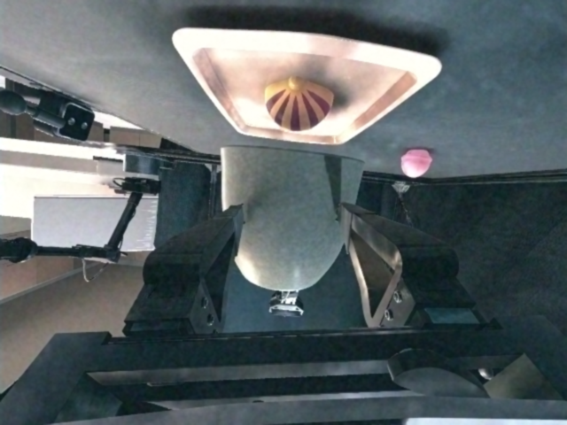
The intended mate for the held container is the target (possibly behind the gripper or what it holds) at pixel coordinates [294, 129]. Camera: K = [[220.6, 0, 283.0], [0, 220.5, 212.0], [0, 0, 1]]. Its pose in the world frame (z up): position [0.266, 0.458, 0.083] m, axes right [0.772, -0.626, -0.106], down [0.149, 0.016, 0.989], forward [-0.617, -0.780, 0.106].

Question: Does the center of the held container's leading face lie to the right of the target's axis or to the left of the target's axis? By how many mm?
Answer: 0.5 mm right
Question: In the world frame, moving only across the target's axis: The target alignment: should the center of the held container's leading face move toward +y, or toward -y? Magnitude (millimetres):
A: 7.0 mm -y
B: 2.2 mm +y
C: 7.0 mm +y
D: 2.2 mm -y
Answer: C
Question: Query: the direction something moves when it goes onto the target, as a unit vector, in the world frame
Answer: [0.00, 0.00, -1.00]
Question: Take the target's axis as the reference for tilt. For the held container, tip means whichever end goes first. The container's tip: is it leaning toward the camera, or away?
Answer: toward
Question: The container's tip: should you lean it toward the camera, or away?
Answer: away
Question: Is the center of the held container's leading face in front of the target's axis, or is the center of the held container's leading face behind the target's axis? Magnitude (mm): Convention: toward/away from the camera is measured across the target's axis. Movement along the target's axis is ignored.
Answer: Unclear from this view: probably between 2.0 mm in front and 11.0 mm behind. I'd look again from closer, or from another side.
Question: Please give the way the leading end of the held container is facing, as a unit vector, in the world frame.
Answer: [0.04, 0.06, -1.00]
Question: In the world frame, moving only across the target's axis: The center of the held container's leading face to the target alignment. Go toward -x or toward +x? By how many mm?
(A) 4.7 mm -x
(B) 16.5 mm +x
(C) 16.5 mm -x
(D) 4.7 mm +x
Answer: D
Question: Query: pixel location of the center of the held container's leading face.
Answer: [292, 155]
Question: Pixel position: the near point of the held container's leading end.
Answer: [293, 147]
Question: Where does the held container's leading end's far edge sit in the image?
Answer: [291, 159]
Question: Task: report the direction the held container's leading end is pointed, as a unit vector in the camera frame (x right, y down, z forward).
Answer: [0.10, -0.98, -0.18]
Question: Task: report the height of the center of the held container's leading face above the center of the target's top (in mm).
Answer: 20.5
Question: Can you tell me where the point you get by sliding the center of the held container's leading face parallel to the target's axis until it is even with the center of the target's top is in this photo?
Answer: [295, 132]
